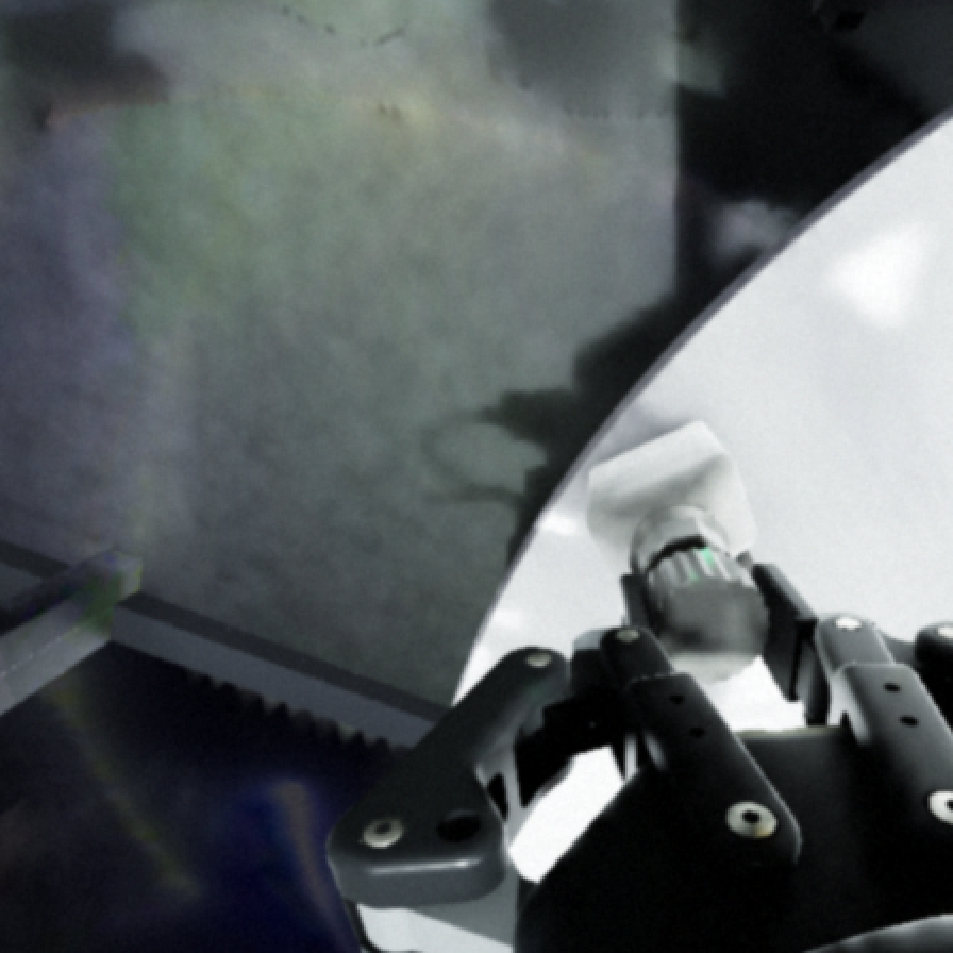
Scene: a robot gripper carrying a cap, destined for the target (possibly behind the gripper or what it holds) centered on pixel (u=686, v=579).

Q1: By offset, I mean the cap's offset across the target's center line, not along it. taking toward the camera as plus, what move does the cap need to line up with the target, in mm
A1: +4.3 mm
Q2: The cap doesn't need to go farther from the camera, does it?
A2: No, it doesn't.
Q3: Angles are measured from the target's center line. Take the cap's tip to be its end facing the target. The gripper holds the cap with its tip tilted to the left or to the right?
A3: The tip is tilted to the left.
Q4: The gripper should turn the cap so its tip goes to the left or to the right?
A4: So the tip goes to the right.
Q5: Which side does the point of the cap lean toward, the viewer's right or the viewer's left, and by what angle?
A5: The viewer's left, 4°
